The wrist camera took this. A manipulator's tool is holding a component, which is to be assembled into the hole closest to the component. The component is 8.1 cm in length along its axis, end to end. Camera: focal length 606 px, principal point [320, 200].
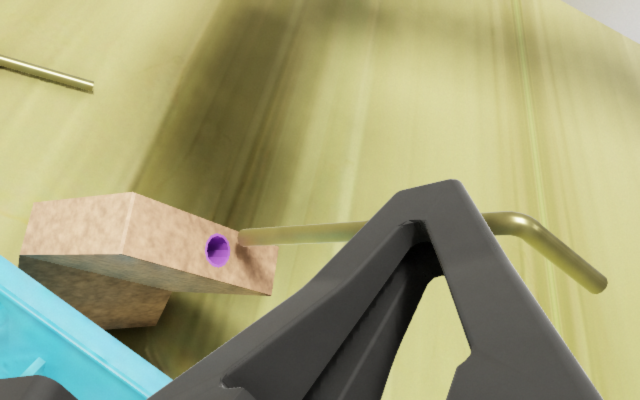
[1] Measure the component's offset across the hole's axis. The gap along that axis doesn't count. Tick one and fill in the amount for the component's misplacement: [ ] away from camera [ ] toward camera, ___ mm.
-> Away from camera, 5.5 mm
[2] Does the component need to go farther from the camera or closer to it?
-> Closer to the camera, by 5.5 mm.
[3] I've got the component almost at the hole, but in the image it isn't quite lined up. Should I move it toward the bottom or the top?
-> bottom
